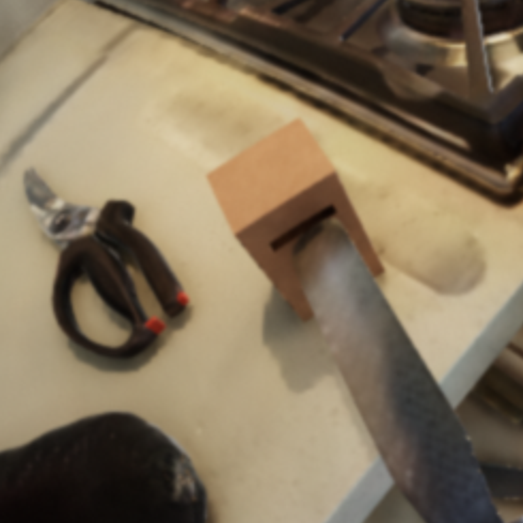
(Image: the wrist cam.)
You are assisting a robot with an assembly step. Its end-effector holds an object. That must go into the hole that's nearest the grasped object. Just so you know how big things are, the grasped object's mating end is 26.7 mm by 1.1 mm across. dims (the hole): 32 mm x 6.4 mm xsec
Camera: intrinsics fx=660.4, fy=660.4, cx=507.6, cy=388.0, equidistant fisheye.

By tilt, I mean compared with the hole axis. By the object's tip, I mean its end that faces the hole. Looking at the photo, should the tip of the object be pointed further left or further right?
It should be pointed further left.
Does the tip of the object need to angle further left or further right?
Further left
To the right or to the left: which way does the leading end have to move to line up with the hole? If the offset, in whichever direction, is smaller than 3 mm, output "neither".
neither
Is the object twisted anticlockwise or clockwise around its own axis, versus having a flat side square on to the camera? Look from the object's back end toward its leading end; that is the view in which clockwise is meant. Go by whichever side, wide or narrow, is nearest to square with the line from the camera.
Anticlockwise
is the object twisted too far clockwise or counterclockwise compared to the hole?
counterclockwise
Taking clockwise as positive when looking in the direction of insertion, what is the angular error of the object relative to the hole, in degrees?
-13°
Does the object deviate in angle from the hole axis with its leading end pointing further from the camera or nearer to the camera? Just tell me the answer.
Further
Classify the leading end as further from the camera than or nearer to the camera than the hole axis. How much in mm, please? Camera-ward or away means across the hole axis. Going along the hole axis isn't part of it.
Further, 1.6 mm
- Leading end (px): (308, 230)
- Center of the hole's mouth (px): (302, 227)
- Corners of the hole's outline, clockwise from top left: (267, 244), (332, 203), (337, 211), (273, 252)
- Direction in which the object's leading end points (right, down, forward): [-0.49, -0.71, 0.51]
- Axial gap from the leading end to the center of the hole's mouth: 1.7 mm
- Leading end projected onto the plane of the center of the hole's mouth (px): (307, 227)
